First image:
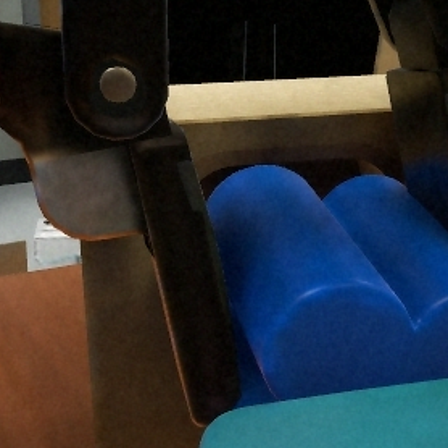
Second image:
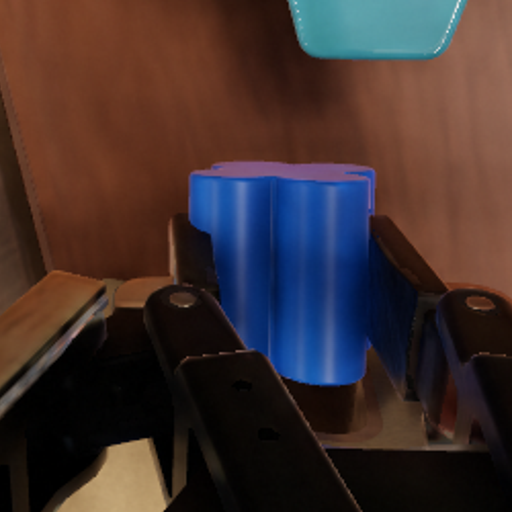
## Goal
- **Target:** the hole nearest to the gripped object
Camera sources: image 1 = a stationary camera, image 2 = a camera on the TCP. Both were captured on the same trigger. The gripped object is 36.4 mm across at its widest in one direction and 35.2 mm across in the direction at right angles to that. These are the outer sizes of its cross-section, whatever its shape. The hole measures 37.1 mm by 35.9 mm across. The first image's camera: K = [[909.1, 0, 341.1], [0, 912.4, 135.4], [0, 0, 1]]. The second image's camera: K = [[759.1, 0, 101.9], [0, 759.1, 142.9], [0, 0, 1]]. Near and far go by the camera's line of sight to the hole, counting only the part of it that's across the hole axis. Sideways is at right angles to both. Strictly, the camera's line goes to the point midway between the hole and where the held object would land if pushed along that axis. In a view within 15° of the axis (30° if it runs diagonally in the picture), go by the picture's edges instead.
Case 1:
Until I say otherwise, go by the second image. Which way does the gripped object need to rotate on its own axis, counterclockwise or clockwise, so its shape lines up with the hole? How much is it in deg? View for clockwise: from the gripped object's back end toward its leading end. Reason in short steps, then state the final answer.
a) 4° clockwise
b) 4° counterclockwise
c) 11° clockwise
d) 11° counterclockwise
Across its leading end, its midline runs from (200, 340) to (368, 362)
Matched to the hole, that would run from (197, 345) to (367, 356)
So it's rolled about 11° clockwise
Answer: d
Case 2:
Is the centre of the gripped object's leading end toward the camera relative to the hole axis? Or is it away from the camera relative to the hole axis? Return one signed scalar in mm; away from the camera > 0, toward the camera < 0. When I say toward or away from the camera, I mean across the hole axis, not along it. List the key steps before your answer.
The second image: leading end at (280, 350), hole at (278, 379)
The first image: leading end at (302, 270), hole at (292, 265)
Let g be the gap along the axis, d the offset away from the second image's camera, and s the offset to the right in the second image
s ≈ -0.1 mm
In the second image it looks 6.2 mm out along the axis: 0.87 g + 0.49 d = 6.2
In the first image it looks 1.6 mm out along the axis: 0.36 g + 0.79 d - 0.5 s = 1.6
Solving: g = 8.1 mm, d = -1.7 mm
Answer: -1.7
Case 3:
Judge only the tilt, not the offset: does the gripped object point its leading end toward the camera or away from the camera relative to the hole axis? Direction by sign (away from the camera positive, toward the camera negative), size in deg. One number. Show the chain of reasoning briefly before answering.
If it were straight, the gripped object would be seen about 63° from end-on
It's seen about 71° from end-on
Its back end leans 71 - 63 = 8° away from the camera, so its leading end points toward the camera
Answer: -8
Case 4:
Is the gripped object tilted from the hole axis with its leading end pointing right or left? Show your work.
Leading end at (280, 350)
30 mm back along its center line: (283, 215)
If it were straight, that would be at (296, 220)
The difference has a component of 13.6 px left
At about 4.85 px/mm, that's 13.6 / 4.85 = 2.8 mm
Its back end leans asin(2.8 / 30) = 5° that way, so its leading end points right
Answer: right
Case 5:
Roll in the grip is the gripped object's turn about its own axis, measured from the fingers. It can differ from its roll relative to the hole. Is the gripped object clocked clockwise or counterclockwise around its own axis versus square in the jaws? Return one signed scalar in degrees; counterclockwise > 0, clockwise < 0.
-19
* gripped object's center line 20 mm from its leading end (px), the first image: (341, 333)
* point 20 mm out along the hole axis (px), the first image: (317, 307)
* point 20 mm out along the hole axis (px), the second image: (287, 297)
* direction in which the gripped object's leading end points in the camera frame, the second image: [0.00, 1.00, 0.07]
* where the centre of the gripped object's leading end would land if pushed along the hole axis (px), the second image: (277, 383)
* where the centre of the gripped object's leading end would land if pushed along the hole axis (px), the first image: (293, 255)
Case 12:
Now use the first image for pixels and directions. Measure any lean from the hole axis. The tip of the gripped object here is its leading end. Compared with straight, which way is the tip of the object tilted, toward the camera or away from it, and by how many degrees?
Toward the camera, 10°
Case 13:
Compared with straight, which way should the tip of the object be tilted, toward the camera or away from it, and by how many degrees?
Away from the camera, 10°
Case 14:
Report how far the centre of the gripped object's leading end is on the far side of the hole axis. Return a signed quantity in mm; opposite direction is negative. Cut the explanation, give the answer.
-1.4
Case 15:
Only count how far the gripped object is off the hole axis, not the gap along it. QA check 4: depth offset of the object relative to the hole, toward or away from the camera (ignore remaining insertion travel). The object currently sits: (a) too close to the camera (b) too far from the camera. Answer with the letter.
a
